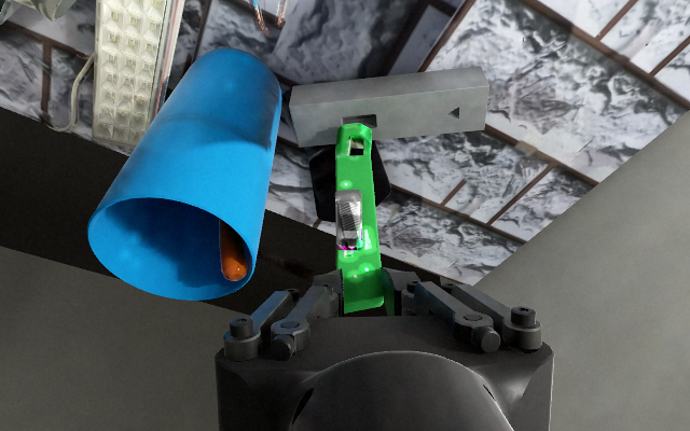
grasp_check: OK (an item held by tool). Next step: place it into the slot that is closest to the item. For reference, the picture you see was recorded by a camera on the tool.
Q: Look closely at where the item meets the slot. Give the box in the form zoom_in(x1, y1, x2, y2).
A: zoom_in(280, 70, 440, 230)
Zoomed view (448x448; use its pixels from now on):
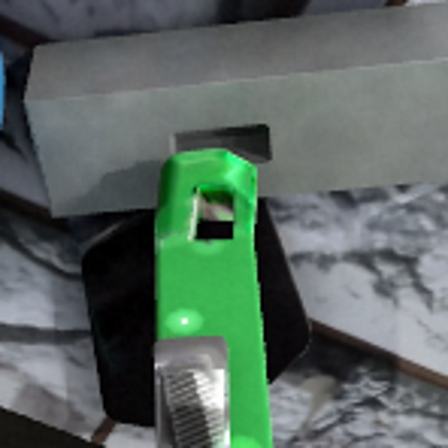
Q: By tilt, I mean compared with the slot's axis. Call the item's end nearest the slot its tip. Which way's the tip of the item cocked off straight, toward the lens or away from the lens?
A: Toward
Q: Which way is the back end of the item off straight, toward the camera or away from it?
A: Away from the camera, by 3°.
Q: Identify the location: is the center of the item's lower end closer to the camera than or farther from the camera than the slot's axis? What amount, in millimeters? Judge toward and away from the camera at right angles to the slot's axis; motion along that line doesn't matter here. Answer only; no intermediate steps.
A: 0 mm
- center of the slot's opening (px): (220, 147)
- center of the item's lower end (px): (206, 162)
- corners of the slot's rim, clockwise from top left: (168, 133), (268, 123), (272, 162), (174, 171)
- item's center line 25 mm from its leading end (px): (207, 224)
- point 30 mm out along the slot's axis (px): (221, 214)
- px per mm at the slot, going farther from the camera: 3.2
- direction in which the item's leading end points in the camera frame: [0.01, -0.75, 0.67]
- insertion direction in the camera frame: [0.02, -0.71, 0.71]
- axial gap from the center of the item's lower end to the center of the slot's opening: 7 mm
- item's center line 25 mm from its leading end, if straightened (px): (206, 219)
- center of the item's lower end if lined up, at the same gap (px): (220, 162)
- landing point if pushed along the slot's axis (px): (206, 148)
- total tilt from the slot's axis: 3°
